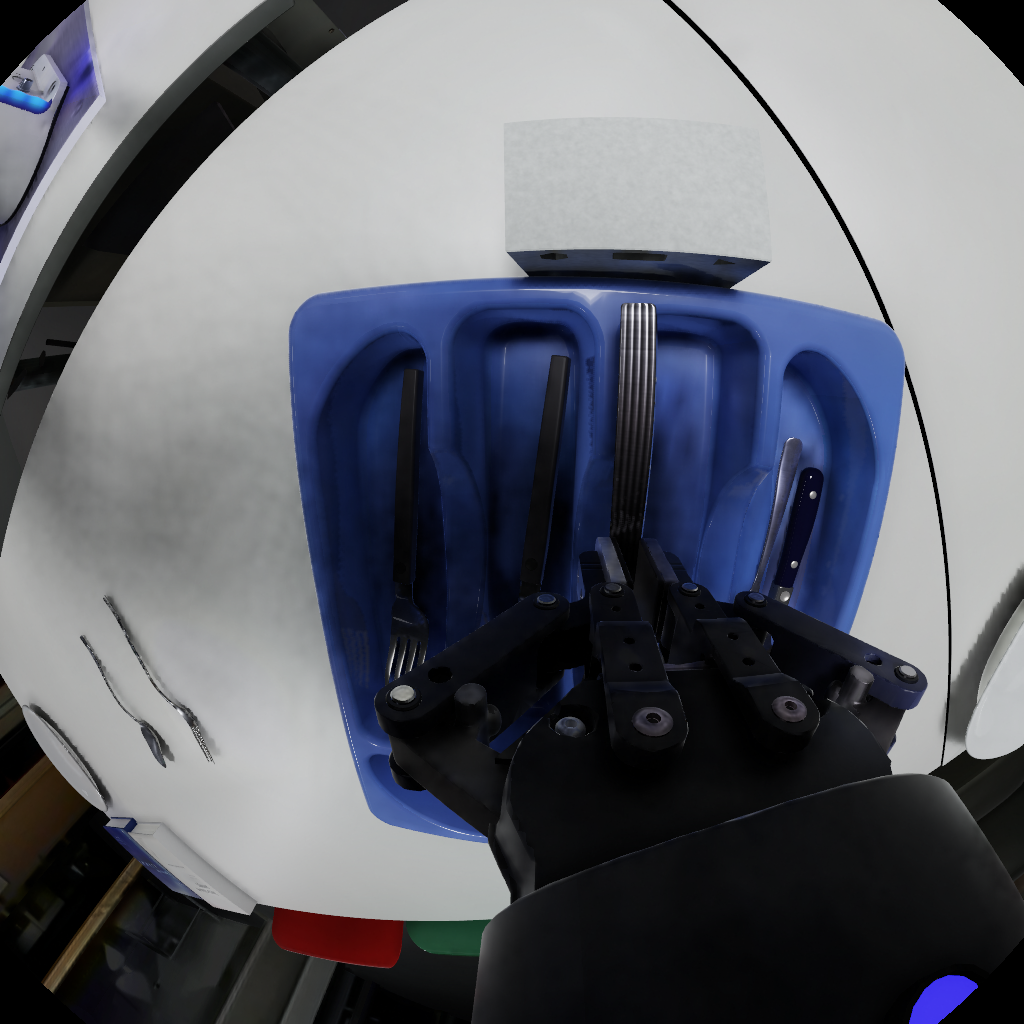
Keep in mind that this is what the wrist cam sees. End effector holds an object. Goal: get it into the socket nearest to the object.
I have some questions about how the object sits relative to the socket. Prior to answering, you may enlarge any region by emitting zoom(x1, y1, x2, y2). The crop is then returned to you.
zoom(510, 210, 730, 430)
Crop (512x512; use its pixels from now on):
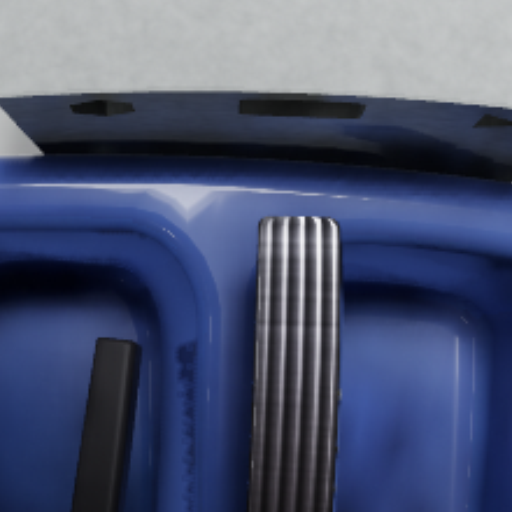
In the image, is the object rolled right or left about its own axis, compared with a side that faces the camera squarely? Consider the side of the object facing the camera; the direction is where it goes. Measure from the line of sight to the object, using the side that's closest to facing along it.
Left
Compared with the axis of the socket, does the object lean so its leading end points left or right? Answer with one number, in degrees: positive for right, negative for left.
+1
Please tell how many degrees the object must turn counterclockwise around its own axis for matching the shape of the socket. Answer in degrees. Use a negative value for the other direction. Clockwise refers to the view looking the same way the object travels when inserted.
-11
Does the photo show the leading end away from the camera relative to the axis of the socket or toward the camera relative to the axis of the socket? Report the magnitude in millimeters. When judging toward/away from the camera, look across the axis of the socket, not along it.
Toward, 2.0 mm
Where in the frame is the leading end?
(300, 217)
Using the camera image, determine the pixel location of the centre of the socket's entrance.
(301, 109)
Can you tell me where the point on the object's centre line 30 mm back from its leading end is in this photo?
(294, 424)
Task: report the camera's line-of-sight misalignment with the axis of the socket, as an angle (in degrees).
76°
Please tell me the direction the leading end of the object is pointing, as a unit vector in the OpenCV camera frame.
[0.00, -0.95, -0.33]
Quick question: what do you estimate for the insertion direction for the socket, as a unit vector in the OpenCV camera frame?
[-0.01, -0.95, -0.31]
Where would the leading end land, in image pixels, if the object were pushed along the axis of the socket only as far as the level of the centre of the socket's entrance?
(298, 105)
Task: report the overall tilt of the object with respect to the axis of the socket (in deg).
2°
